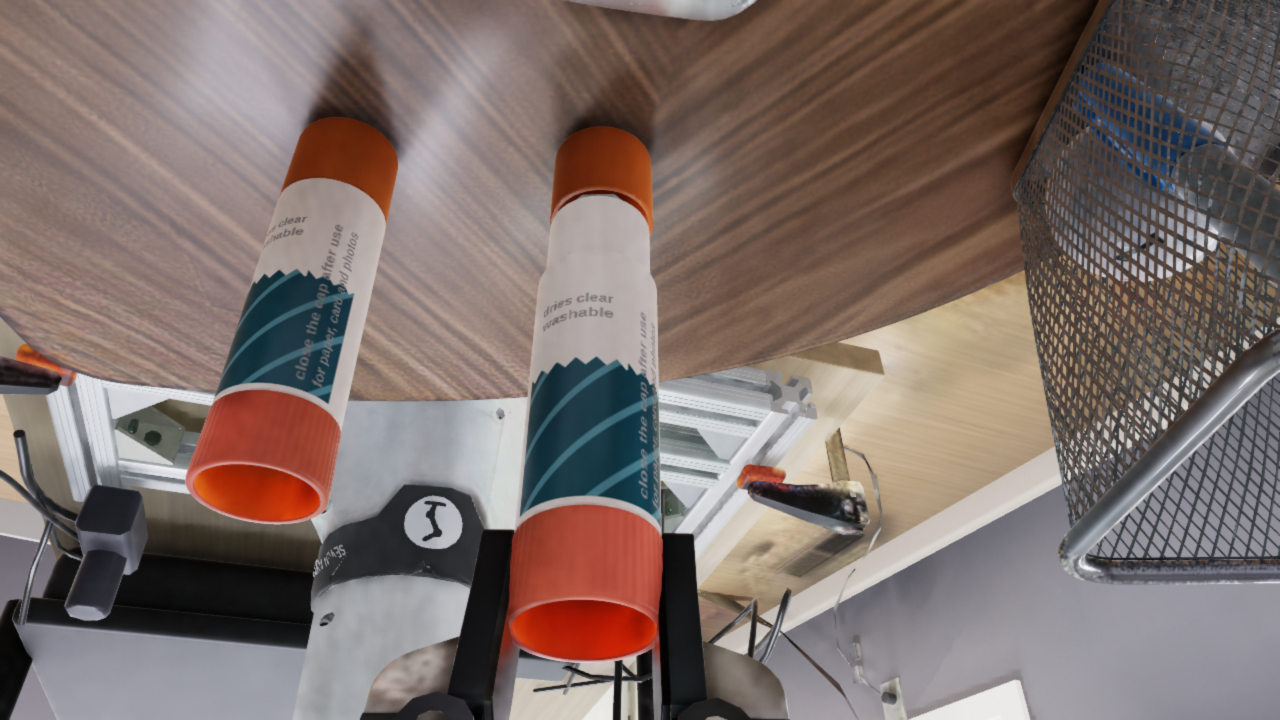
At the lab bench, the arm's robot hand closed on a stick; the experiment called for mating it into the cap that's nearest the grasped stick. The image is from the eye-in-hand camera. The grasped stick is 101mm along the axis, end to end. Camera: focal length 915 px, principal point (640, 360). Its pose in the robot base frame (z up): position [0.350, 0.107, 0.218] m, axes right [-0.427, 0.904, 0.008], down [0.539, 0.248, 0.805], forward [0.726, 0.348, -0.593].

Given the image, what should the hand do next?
Swing the stick's rear end 4 degrees away from the viewer, pivoting on its leading end. Move the stick 11.7 mm away from the viewer. Then guide it straight in.
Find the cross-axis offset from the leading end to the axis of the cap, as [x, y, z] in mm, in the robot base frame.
[10.6, 4.8, 0.0]
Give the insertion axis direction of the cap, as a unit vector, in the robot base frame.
[0.00, 0.00, -1.00]
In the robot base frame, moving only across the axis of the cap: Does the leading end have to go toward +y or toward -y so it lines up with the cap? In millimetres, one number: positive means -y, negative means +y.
-4.8
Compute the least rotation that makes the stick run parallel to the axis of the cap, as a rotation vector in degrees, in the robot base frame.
[-2, 3, 0]
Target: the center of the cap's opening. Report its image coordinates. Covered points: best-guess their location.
(601, 224)
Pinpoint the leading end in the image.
(600, 223)
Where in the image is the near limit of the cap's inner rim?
(602, 189)
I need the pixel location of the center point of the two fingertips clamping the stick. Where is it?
(589, 570)
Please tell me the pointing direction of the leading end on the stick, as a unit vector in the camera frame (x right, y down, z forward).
[0.00, -0.77, 0.64]
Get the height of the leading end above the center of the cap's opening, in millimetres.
11.2 mm
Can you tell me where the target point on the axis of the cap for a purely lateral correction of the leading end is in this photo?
(601, 256)
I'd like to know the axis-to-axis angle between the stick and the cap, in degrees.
4 degrees
